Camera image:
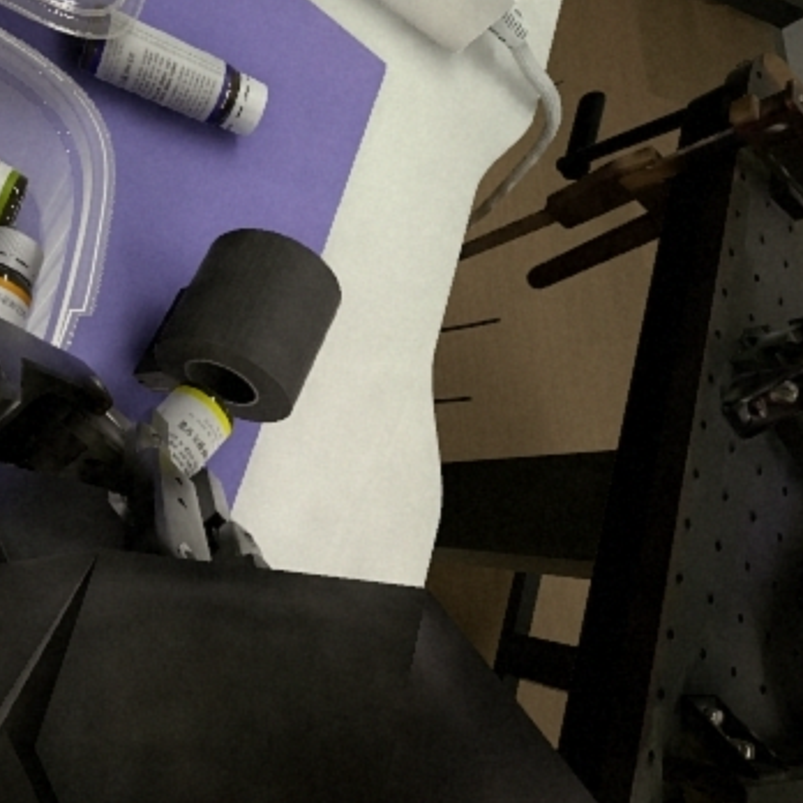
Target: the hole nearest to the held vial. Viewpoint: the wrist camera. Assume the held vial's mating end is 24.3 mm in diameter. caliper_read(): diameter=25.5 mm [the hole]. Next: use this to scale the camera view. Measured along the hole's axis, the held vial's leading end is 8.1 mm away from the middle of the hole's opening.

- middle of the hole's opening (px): (220, 383)
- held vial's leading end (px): (207, 406)
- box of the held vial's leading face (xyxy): [180, 379, 235, 431]
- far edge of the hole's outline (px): (214, 396)
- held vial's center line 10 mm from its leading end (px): (189, 425)
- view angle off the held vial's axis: 61.4 degrees
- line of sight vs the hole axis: 66.4 degrees
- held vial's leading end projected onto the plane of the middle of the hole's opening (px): (217, 386)
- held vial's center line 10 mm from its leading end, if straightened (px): (194, 430)

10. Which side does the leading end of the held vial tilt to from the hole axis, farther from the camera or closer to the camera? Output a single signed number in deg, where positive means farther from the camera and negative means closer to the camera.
+8.5

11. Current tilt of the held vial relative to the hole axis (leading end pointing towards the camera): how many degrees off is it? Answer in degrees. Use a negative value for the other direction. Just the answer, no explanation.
-8.5

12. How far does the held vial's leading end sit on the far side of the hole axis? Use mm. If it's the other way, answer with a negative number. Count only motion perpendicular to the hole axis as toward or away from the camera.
+3.6

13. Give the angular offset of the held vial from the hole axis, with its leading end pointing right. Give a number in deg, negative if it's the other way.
+13.2

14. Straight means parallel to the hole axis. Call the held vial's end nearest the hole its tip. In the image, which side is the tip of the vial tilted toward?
Right
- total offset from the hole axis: 3.7 mm
